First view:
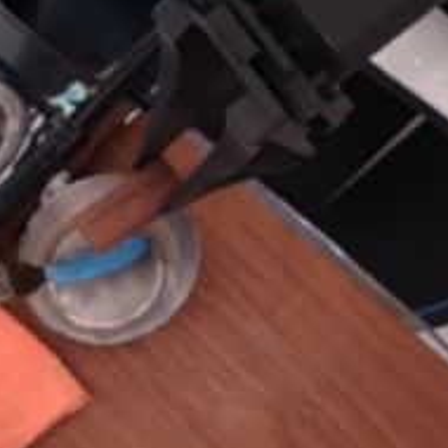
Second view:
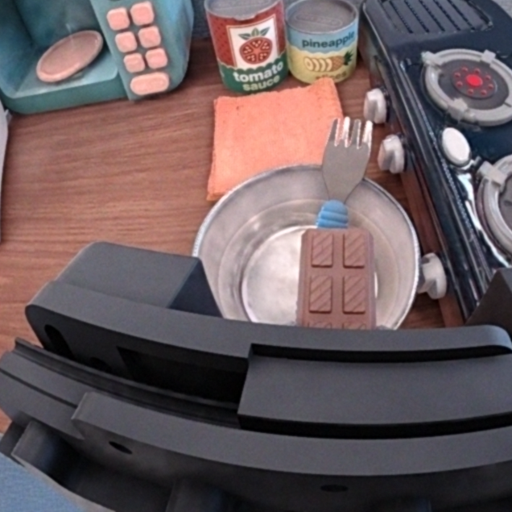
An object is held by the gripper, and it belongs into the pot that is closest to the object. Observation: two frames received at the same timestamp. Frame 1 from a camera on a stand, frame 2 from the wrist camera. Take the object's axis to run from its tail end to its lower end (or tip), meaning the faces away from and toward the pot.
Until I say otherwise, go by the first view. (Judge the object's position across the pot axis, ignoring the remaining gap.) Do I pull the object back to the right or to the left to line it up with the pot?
left
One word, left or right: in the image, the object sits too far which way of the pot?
right
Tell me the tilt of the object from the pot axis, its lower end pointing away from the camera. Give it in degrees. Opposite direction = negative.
-1
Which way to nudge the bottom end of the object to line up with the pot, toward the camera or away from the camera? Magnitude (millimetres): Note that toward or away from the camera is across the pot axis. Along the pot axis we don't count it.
toward, 29.9 mm
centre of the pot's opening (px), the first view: (104, 258)
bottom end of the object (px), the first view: (128, 208)
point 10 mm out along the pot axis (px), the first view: (104, 254)
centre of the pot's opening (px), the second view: (304, 255)
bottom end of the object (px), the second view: (336, 301)
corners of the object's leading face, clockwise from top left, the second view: (301, 234), (373, 235), (376, 375), (293, 373)
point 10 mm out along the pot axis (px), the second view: (302, 247)
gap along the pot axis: 13.2 mm
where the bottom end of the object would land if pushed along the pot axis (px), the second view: (336, 309)
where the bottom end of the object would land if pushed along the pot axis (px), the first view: (127, 214)
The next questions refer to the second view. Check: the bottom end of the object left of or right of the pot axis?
right
